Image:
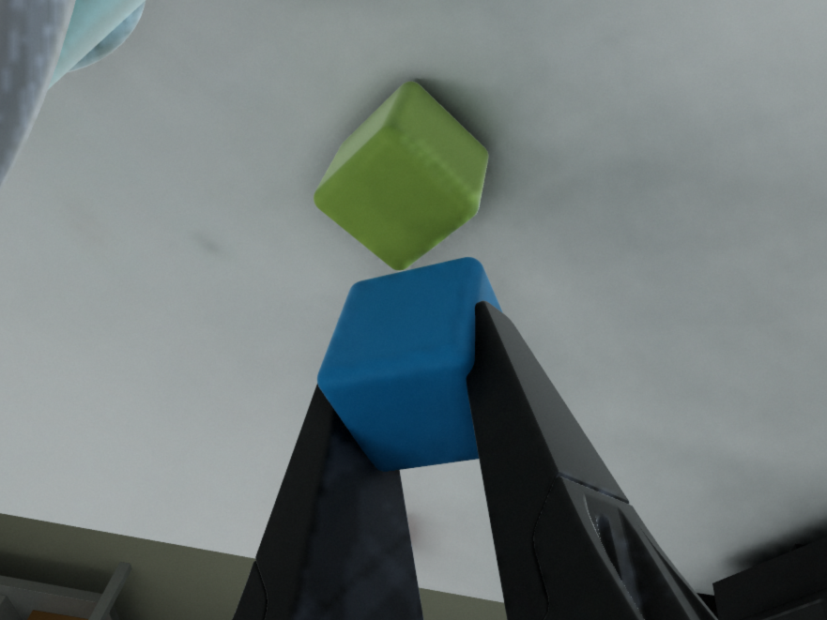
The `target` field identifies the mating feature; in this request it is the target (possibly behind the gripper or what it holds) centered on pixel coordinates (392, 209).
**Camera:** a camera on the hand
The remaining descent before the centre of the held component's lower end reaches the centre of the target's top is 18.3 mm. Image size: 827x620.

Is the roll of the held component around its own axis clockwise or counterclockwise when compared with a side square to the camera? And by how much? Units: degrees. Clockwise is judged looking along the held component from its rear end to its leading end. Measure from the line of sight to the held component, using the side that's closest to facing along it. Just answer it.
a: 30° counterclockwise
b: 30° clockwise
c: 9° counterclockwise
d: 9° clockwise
a
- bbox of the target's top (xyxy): [308, 130, 479, 277]
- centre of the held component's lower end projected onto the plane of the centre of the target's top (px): [450, 257]
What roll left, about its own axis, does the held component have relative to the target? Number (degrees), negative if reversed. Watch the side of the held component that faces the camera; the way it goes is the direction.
-25
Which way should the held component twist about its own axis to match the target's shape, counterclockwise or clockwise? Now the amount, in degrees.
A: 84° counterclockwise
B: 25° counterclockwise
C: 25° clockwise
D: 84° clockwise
B
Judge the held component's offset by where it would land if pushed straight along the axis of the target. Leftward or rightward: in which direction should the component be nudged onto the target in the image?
Leftward
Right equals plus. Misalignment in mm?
14.4 mm
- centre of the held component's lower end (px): [437, 314]
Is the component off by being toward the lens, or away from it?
Away from the lens, 7.8 mm.
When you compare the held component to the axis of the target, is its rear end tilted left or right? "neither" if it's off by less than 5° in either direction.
neither
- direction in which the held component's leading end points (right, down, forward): [0.10, -0.61, 0.79]
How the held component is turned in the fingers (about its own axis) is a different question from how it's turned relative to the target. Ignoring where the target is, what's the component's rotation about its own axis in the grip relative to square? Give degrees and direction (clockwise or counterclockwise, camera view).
12° clockwise
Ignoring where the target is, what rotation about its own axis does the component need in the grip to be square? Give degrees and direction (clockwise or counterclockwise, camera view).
12° counterclockwise
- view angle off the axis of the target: 35°
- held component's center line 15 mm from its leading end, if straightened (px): [424, 371]
